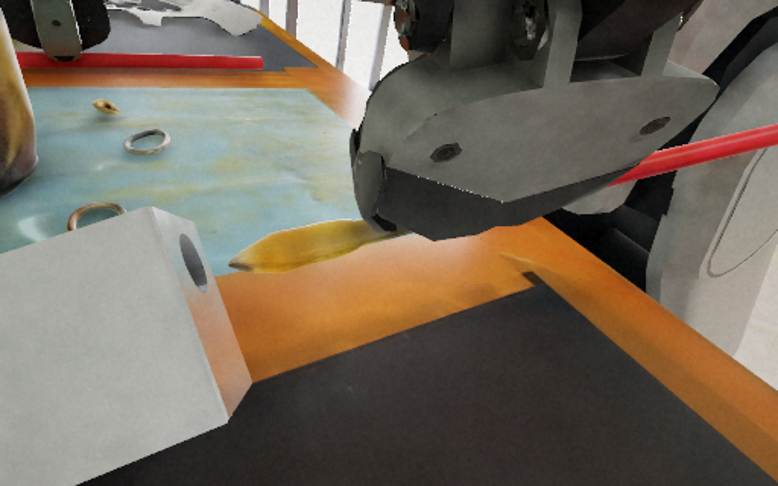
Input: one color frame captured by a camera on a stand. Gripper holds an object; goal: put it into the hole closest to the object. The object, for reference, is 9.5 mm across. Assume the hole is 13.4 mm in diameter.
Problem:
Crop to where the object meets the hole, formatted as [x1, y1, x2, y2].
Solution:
[110, 170, 340, 400]
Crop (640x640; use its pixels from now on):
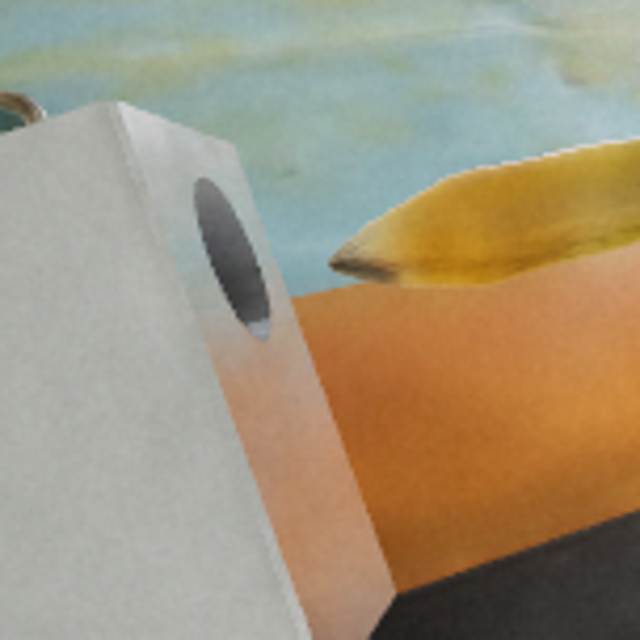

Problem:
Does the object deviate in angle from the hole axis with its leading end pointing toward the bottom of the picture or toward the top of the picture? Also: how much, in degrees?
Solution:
Up, 7°

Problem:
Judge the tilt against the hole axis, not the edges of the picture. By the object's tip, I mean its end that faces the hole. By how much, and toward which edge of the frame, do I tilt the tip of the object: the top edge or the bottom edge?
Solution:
7° toward the bottom edge

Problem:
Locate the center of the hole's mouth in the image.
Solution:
(234, 259)

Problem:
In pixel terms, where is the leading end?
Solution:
(326, 266)

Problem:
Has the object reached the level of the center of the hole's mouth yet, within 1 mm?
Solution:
No

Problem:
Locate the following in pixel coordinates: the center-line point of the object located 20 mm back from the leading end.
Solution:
(572, 207)

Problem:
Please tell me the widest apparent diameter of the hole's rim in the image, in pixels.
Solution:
177 px

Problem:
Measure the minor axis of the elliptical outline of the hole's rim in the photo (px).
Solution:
45 px

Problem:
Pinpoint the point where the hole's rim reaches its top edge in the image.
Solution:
(202, 176)

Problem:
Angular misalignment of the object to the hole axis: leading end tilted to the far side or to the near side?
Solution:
Near side

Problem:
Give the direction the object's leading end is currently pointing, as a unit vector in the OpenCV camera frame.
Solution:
[-0.95, 0.23, -0.22]

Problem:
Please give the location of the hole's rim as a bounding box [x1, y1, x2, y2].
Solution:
[194, 176, 271, 341]

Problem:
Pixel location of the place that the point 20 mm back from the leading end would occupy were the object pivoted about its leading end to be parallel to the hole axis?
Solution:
(564, 180)
